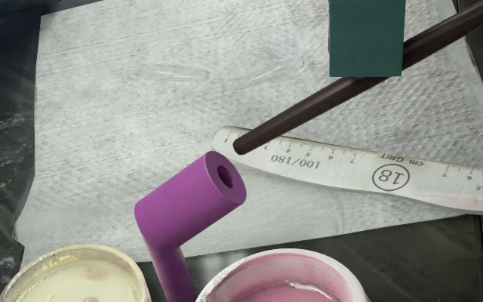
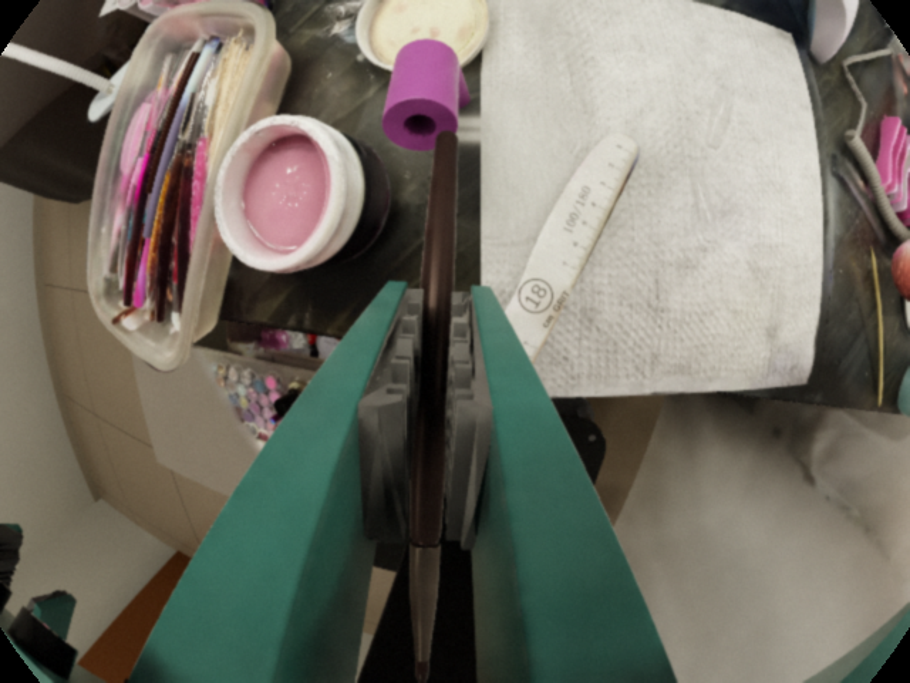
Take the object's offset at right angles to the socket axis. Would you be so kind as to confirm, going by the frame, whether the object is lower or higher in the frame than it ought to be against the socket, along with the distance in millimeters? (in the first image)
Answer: Higher, 6.4 mm
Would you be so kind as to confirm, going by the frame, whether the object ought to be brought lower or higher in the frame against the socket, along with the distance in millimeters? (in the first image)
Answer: Lower, 6.4 mm
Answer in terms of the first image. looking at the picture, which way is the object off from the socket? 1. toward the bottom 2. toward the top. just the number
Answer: 2
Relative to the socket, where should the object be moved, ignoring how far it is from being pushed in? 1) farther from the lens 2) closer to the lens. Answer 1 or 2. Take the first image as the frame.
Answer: 2
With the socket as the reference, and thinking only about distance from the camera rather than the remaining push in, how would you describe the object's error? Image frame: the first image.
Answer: Further from the camera than the target
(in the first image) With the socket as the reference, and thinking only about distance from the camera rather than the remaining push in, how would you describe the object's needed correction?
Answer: Closer to the camera
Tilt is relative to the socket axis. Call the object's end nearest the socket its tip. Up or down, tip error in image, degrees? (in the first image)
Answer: Up 6°
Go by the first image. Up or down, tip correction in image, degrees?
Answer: Down 6°
